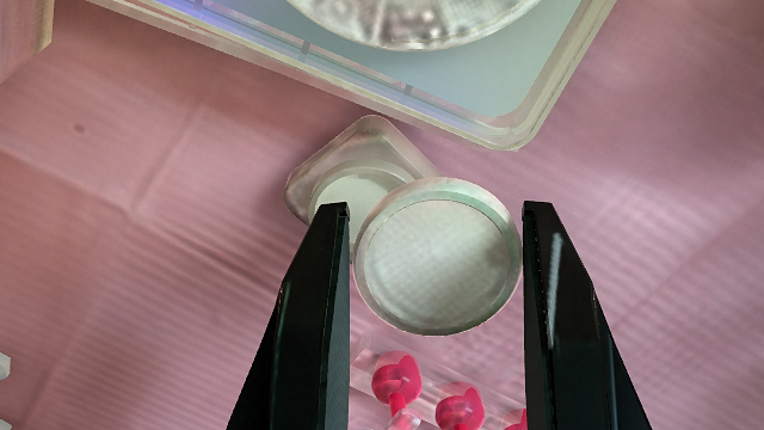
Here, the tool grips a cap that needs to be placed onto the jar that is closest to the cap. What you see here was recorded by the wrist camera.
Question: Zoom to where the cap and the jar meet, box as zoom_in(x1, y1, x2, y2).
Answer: zoom_in(180, 0, 610, 430)
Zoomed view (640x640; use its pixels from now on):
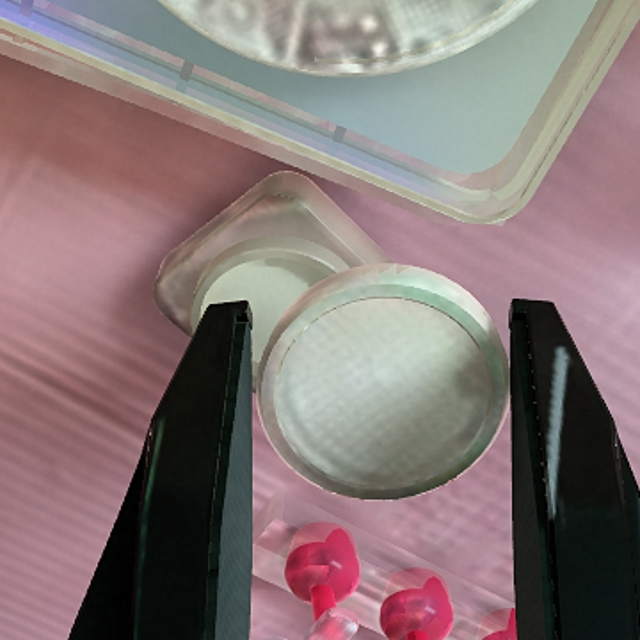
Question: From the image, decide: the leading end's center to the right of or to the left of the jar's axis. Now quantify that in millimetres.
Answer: right, 15 mm
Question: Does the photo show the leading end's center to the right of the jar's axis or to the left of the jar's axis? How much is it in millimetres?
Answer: right, 15 mm
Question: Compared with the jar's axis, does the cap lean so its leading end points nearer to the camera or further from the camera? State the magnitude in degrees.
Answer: further, 16 degrees
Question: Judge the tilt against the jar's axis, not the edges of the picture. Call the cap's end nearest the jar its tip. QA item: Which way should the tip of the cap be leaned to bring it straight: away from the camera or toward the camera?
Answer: The tip should be leaned 16° toward the camera.
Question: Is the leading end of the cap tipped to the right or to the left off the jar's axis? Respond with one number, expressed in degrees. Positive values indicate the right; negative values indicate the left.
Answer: 1
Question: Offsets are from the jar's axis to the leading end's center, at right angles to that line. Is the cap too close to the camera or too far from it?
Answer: Too close
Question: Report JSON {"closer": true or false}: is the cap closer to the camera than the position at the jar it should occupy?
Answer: {"closer": true}
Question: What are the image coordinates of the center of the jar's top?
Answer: (275, 320)
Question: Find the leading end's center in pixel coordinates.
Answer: (382, 376)
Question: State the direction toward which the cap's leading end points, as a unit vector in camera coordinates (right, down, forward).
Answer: [0.07, -0.32, 0.94]
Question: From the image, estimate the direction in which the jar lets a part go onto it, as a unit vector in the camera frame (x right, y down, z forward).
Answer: [0.07, -0.57, 0.82]
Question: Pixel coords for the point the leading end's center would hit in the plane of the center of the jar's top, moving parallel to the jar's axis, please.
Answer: (382, 281)
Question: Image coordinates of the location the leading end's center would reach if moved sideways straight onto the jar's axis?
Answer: (260, 416)
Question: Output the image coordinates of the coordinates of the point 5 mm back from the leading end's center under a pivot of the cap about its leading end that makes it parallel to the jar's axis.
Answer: (382, 400)
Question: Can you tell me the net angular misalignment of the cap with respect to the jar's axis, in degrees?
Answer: 16 degrees
